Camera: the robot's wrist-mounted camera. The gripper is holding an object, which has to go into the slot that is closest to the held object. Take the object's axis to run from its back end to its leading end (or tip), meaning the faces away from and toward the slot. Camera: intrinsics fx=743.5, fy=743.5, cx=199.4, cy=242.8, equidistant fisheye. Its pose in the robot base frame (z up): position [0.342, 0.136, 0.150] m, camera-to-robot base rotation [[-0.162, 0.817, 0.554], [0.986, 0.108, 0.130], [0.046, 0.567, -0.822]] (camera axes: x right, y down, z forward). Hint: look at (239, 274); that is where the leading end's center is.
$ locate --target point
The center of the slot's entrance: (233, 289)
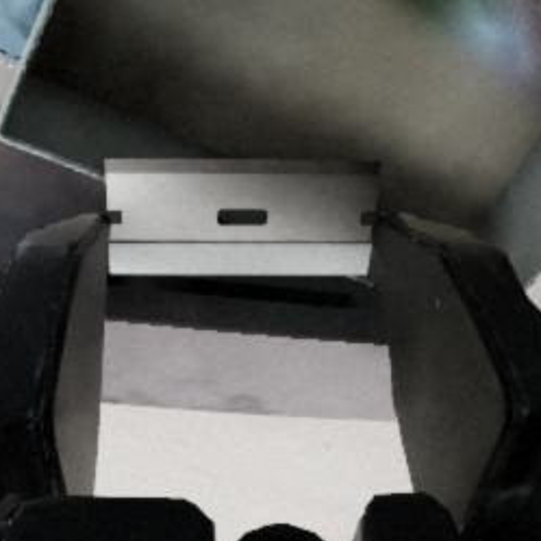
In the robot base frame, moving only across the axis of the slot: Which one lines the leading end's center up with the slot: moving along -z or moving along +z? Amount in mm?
5.3 mm -z
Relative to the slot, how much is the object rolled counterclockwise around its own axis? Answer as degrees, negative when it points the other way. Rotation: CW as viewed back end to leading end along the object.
-3
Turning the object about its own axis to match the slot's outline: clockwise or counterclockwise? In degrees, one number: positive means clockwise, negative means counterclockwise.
-3
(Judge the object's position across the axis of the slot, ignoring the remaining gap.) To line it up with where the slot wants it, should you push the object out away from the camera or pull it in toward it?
Push out
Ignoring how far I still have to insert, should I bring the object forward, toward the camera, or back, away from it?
I should bring it back.
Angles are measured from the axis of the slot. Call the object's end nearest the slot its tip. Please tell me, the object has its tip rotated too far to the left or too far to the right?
Too far to the right.
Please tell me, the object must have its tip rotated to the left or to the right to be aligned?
To the left.
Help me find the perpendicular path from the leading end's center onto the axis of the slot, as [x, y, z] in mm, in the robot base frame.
[0.0, 1.0, -5.3]
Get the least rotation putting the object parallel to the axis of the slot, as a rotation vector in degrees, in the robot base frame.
[0, 2, -9]
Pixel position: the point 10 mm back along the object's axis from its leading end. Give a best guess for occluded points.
(242, 217)
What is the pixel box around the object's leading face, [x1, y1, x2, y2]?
[110, 271, 366, 276]
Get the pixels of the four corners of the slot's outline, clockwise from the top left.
(104, 268), (352, 294), (357, 309), (103, 284)
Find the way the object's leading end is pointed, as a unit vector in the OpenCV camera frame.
[-0.01, 0.84, 0.55]
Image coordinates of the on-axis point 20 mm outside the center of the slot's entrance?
(261, 184)
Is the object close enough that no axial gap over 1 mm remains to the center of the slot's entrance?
no
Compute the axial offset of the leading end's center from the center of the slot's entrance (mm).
7.1
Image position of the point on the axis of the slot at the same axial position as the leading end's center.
(242, 254)
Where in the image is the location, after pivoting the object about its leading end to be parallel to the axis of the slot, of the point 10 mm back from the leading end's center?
(253, 219)
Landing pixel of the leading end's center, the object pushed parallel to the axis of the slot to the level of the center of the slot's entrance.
(230, 310)
